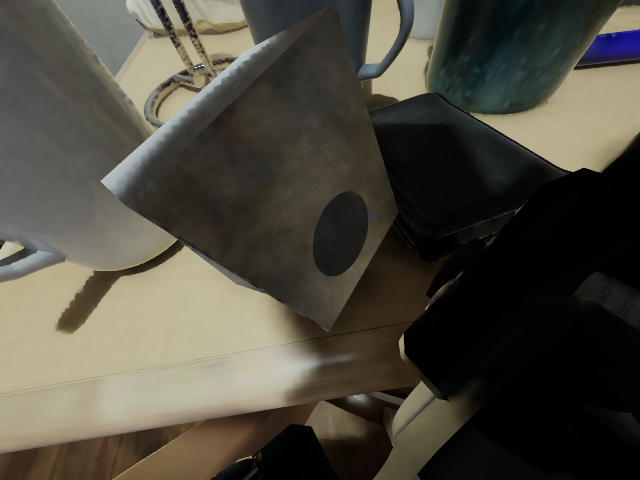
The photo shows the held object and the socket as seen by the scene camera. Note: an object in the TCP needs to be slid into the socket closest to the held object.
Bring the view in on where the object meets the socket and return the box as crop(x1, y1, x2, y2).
crop(250, 130, 510, 390)
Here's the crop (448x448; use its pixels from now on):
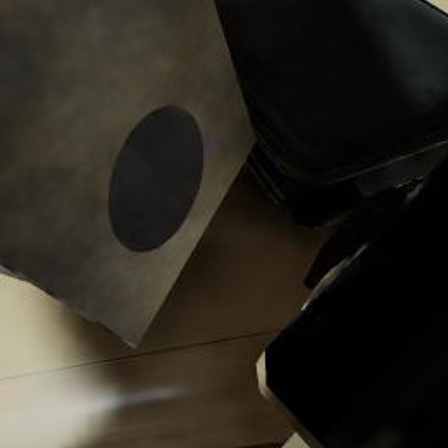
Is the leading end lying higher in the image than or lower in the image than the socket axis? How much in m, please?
0.000 m
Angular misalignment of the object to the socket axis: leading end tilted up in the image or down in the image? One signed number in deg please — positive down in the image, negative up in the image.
-17
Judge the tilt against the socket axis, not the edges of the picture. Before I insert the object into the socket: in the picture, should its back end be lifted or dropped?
Lifted
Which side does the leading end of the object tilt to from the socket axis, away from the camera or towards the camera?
away
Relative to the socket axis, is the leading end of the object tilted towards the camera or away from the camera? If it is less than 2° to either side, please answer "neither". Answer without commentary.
away
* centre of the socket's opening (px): (161, 181)
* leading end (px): (348, 241)
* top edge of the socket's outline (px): (185, 109)
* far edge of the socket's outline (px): (197, 193)
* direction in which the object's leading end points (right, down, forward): [-0.56, -0.52, 0.65]
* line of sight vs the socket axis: 55°
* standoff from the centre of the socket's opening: 0.033 m
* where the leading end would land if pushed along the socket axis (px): (163, 182)
